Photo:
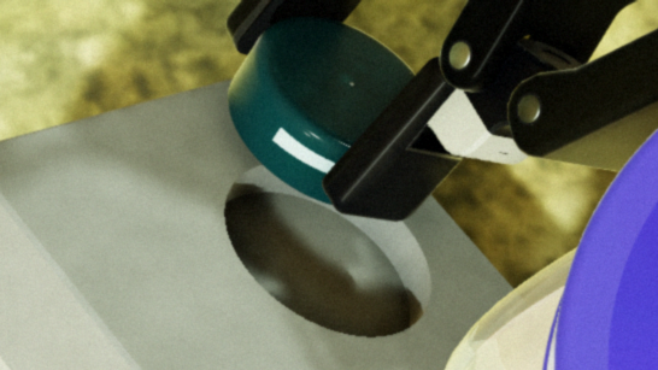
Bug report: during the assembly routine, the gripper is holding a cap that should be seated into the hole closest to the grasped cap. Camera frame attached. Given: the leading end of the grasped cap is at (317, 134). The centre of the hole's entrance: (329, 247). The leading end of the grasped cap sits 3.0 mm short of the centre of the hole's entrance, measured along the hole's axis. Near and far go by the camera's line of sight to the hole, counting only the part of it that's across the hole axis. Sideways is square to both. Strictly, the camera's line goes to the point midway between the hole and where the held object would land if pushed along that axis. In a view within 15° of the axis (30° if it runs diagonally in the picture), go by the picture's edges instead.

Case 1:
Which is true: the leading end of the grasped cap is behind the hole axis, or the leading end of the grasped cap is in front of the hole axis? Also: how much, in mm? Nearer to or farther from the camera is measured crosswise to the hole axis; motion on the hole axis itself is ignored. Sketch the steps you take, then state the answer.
Leading end at (317, 134), hole at (329, 247)
Gap along the axis ≈ 3.0 mm
Pushed straight in, it lands at (311, 144)
Its miss has a component of 75.9 px away from the viewer
Scale that way ≈ 3.06 px/mm
Offset = 75.9 / 3.06 = 24.8 mm
So: behind, 24.8 mm
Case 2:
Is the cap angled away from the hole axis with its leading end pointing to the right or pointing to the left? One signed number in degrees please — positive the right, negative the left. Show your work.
Leading end at (317, 134)
10 mm back along its center line: (341, 99)
If it were straight, that would be at (339, 99)
The difference has a component of 1.1 px to the right
At about 5.06 px/mm, that's 1.1 / 5.06 = 0.2 mm
Its tail end leans asin(0.2 / 10) = 1° that way, so its leading end points to the left
So: -1
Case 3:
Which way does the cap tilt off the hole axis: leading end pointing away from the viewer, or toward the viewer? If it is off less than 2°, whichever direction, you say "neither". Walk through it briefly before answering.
Leading end at (317, 134)
10 mm back along its center line: (341, 99)
If it were straight, that would be at (339, 99)
The difference has a component of 0.5 px away from the viewer
At about 2.9 px/mm, that's 0.5 / 2.9 = 0.2 mm
Its tail end leans asin(0.2 / 10) = 1° that way, so its leading end points toward the viewer
So: neither
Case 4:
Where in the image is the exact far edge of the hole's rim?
(365, 189)
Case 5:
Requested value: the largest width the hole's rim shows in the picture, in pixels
230 px
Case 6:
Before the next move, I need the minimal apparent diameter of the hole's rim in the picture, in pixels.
141 px
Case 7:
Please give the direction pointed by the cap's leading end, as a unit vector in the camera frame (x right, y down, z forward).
[-0.47, 0.66, 0.59]
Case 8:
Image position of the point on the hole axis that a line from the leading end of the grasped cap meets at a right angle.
(336, 237)
